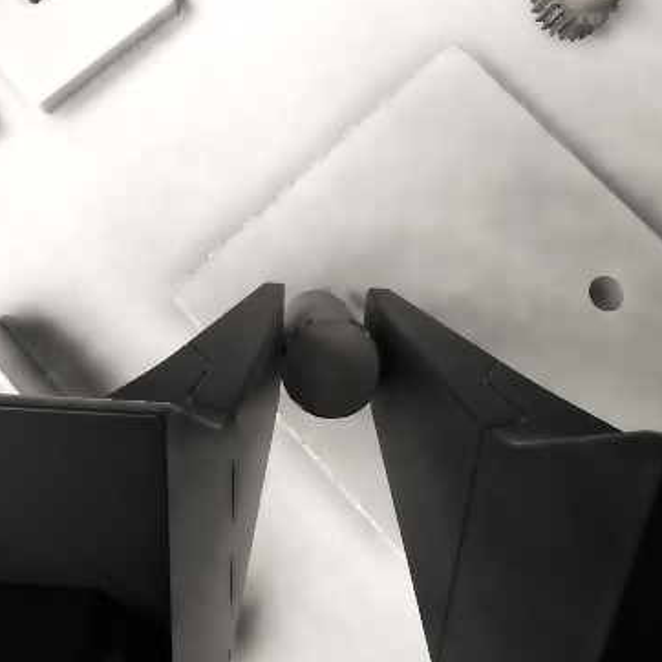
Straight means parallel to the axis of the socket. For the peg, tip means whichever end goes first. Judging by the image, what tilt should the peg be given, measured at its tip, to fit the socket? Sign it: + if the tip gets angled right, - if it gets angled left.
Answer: -5°

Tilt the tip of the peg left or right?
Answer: Left

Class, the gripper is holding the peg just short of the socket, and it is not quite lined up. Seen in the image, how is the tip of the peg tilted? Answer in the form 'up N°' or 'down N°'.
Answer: up 9°

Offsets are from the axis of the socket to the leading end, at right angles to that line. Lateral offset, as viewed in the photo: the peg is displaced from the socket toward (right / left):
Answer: Left
